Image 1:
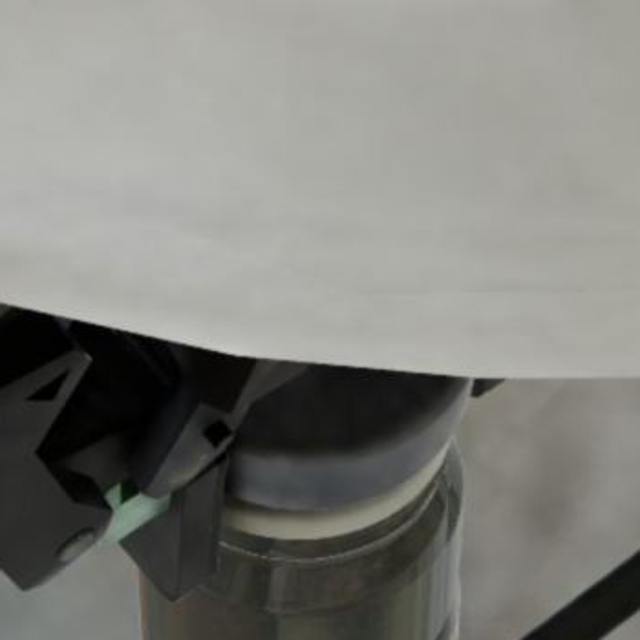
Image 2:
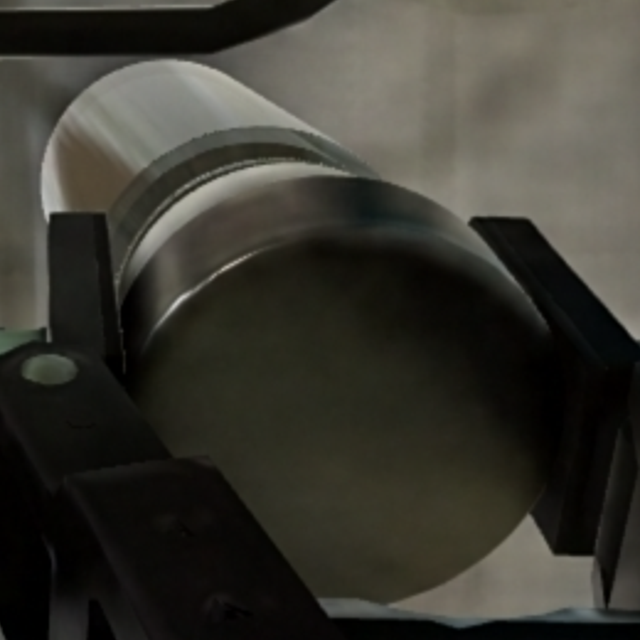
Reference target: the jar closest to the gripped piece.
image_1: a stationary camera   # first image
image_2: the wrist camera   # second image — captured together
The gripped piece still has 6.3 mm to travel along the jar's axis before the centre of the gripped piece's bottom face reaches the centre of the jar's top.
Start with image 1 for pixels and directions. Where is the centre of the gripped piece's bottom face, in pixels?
[299, 354]
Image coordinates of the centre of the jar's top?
[297, 386]
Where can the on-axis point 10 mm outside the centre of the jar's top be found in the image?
[297, 338]
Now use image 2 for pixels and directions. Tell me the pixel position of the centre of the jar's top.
[294, 345]
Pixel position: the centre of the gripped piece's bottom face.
[312, 362]
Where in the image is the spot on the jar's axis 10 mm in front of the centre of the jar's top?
[317, 375]
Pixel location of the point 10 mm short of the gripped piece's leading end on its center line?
[332, 411]
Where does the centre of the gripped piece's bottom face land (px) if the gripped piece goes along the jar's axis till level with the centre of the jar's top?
[297, 344]
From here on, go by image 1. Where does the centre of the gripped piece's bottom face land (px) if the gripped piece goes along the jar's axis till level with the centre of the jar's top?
[299, 384]
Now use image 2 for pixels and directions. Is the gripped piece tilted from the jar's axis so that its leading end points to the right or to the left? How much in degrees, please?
2.4° right
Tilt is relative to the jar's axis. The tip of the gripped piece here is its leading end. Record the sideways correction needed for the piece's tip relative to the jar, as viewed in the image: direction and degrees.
Left, 2.4°
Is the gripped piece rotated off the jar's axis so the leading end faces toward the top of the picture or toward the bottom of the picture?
Up
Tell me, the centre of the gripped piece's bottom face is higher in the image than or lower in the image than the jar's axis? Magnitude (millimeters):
0.1 mm higher
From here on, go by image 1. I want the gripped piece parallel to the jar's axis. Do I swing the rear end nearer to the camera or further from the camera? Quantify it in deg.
9.4° further
